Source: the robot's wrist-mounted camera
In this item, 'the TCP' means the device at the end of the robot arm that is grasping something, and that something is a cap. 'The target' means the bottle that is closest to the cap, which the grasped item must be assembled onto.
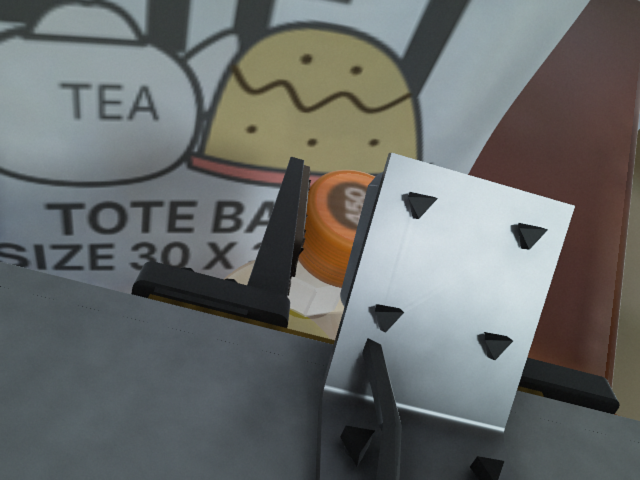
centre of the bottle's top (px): (317, 256)
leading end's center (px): (341, 245)
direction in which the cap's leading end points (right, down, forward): [-0.25, 0.59, 0.77]
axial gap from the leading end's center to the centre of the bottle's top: 6.2 mm
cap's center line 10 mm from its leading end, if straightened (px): (350, 225)
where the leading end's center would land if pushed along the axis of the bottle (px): (336, 257)
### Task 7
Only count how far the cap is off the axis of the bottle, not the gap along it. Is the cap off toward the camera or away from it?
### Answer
away
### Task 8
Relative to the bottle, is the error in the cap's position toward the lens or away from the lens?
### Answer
Away from the lens
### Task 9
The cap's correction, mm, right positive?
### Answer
-5.4 mm
